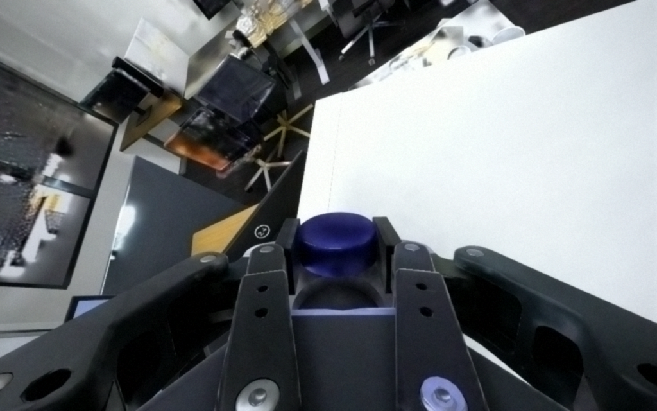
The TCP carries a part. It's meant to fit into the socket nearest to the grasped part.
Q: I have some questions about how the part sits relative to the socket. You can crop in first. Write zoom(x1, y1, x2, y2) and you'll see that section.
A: zoom(220, 161, 470, 411)
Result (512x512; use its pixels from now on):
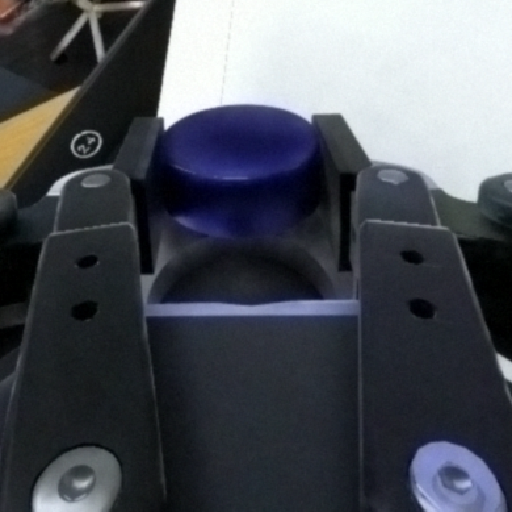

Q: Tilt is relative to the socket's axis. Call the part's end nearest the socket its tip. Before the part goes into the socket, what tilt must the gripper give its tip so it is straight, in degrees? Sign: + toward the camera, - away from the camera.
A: -12°

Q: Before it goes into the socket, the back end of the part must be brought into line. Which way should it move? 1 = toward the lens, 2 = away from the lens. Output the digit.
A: 1

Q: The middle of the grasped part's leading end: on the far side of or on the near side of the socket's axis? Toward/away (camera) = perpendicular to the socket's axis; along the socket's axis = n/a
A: Far side
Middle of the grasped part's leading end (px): (240, 189)
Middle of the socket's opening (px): (241, 305)
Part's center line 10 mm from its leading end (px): (239, 156)
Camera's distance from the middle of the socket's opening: 12.2 cm
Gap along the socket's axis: 6.1 mm
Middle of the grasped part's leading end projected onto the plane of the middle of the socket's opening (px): (241, 205)
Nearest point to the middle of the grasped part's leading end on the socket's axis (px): (241, 289)
